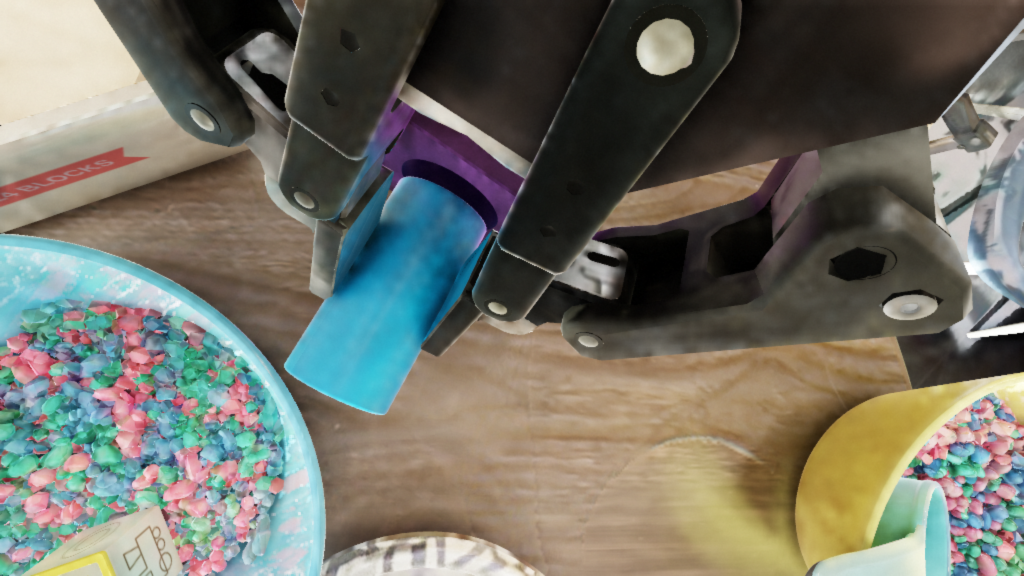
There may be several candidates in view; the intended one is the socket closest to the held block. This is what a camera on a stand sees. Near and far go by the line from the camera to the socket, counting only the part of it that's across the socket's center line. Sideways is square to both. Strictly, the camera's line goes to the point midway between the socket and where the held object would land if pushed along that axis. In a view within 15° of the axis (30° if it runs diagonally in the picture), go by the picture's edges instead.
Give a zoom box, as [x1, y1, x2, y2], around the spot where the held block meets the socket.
[210, 60, 610, 460]
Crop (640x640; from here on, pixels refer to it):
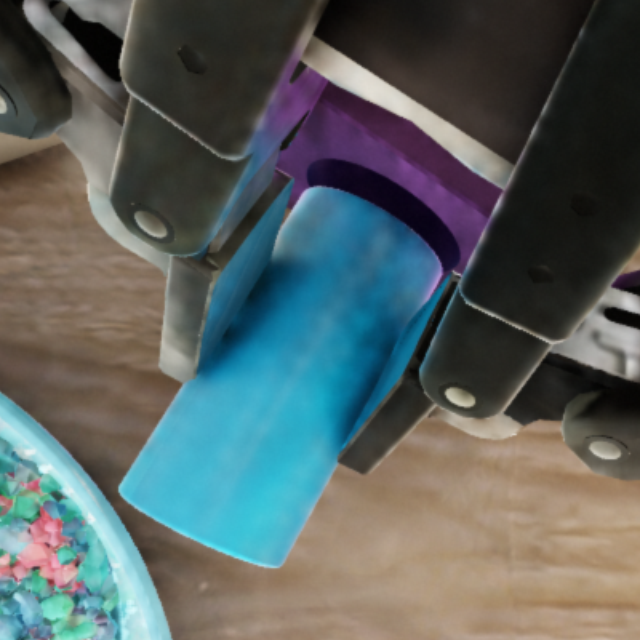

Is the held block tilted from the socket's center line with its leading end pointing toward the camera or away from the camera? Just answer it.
toward

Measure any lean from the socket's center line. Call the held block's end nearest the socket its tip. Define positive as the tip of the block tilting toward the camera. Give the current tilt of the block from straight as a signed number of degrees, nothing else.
2.6

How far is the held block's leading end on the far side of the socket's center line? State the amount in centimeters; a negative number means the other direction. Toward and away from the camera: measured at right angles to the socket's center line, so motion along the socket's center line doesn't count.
0.3

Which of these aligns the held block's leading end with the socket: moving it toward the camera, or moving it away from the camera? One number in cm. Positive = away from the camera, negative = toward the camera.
-0.3

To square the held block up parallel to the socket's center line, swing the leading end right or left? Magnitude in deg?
right, 1.2 degrees
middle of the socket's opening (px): (383, 219)
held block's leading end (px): (374, 235)
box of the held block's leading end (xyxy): [303, 184, 443, 279]
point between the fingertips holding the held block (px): (288, 380)
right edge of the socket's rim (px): (455, 266)
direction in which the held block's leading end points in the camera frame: [0.44, -0.86, 0.24]
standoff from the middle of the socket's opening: 0.2 cm
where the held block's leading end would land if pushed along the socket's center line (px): (380, 224)
